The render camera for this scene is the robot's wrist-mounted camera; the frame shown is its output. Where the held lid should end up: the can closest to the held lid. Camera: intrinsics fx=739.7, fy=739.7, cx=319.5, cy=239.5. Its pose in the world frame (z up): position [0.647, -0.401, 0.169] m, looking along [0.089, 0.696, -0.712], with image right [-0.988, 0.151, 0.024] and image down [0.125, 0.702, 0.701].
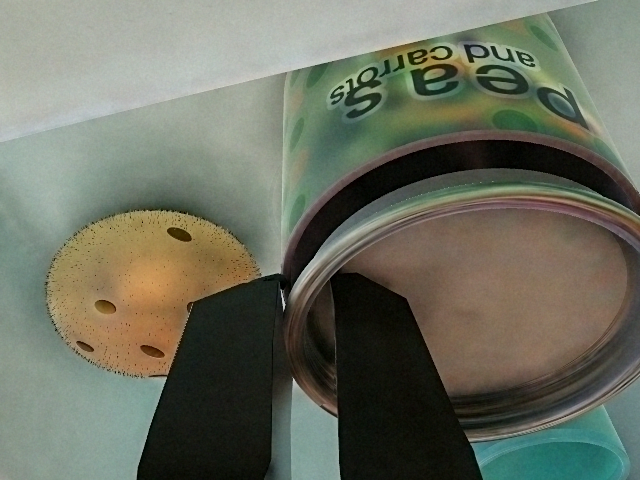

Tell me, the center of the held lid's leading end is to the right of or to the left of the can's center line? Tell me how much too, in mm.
Right, 0.3 mm
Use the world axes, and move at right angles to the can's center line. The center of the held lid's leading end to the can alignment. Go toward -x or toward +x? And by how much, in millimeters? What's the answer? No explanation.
+x, 0.7 mm
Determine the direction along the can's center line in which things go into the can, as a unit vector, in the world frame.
[0.00, 0.00, -1.00]
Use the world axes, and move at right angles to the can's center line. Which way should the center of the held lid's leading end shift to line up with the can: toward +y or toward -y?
-y
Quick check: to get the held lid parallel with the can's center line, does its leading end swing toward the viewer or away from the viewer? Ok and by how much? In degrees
Toward, 1.0°
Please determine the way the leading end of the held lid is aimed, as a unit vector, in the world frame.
[0.00, 0.02, -1.00]
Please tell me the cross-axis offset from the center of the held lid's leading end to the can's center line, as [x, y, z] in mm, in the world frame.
[0.7, -3.5, 0.0]
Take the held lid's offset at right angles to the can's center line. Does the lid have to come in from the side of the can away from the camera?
Yes
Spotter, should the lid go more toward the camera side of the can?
Yes
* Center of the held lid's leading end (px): (468, 299)
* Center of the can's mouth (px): (462, 279)
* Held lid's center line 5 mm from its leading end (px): (473, 321)
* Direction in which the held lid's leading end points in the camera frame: [-0.02, -0.69, 0.72]
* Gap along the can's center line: 1.7 mm
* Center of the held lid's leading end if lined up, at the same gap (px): (464, 286)
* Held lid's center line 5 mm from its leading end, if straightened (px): (473, 321)
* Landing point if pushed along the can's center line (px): (467, 292)
